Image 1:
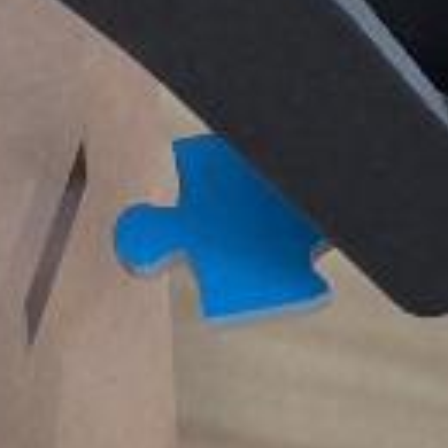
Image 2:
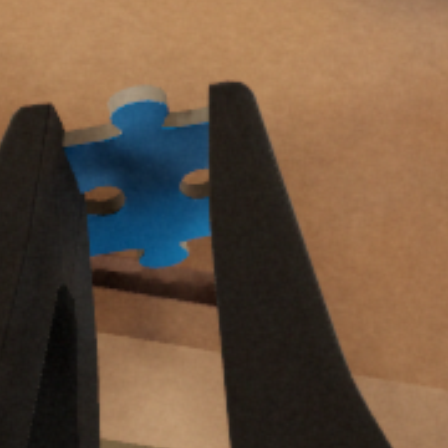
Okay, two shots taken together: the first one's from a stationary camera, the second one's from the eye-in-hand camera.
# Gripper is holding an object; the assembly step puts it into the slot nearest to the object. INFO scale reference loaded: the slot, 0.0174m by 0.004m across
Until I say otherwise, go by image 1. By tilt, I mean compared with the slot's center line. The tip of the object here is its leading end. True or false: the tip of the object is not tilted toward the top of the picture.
True
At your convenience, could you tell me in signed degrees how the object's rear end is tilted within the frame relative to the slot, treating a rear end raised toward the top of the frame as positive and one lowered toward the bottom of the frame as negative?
+15°
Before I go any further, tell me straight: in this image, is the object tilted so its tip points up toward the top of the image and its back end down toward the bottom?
No
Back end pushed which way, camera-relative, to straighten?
Toward the camera.
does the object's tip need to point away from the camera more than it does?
yes
